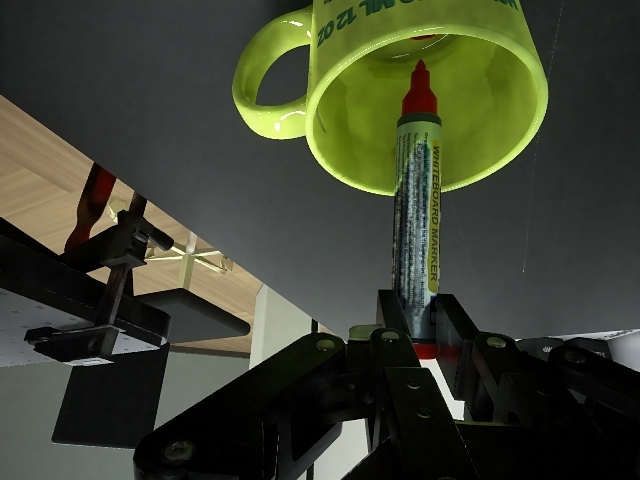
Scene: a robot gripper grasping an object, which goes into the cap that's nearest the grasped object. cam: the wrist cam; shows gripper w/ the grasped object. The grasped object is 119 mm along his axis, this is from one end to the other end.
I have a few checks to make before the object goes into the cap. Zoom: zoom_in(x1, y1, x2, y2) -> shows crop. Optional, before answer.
zoom_in(290, 0, 490, 200)
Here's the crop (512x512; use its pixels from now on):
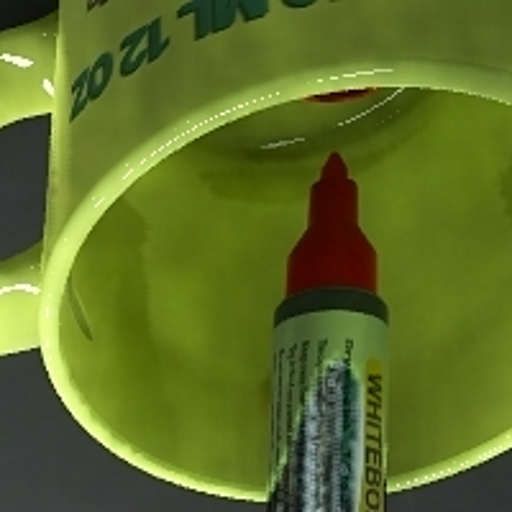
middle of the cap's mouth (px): (335,79)
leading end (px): (334,153)
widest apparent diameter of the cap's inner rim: 95 px
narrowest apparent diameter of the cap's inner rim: 40 px
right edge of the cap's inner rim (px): (383,76)
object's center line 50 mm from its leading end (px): (326,453)
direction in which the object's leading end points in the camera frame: [0.06, -0.99, 0.14]
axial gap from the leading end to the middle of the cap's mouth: 13.6 mm
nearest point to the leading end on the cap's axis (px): (333,163)
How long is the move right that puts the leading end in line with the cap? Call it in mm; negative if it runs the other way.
-0.1
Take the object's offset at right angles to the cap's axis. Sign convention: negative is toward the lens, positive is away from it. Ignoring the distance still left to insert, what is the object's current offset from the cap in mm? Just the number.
-4.8
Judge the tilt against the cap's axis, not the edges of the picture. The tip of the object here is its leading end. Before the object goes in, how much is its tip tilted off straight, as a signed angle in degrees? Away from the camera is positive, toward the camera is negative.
+11°
